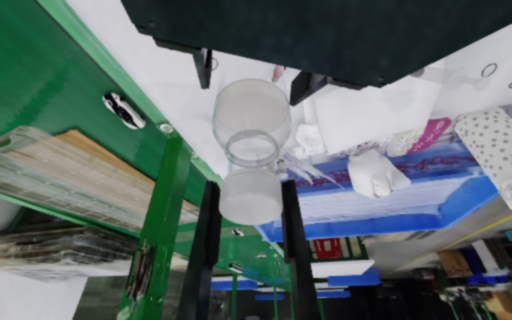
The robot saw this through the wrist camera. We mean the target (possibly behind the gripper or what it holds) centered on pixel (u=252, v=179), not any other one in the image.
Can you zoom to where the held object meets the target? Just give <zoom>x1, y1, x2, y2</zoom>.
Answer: <zoom>200, 130, 300, 230</zoom>
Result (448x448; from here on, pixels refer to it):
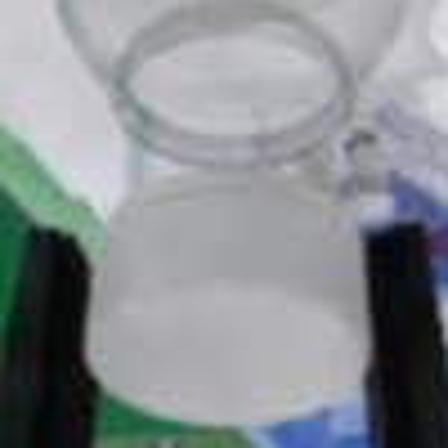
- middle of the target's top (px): (233, 219)
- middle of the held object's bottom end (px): (230, 251)
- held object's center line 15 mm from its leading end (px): (228, 342)
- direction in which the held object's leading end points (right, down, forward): [0.00, -0.74, 0.68]
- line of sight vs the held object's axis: 55 deg
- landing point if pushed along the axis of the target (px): (230, 219)
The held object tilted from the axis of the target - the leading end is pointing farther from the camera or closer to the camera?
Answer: farther
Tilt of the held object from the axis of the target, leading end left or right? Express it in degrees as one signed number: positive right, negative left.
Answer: 1
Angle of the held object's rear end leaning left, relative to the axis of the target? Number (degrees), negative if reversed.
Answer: 1
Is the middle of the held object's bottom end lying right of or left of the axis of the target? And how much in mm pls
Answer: left, 0.5 mm
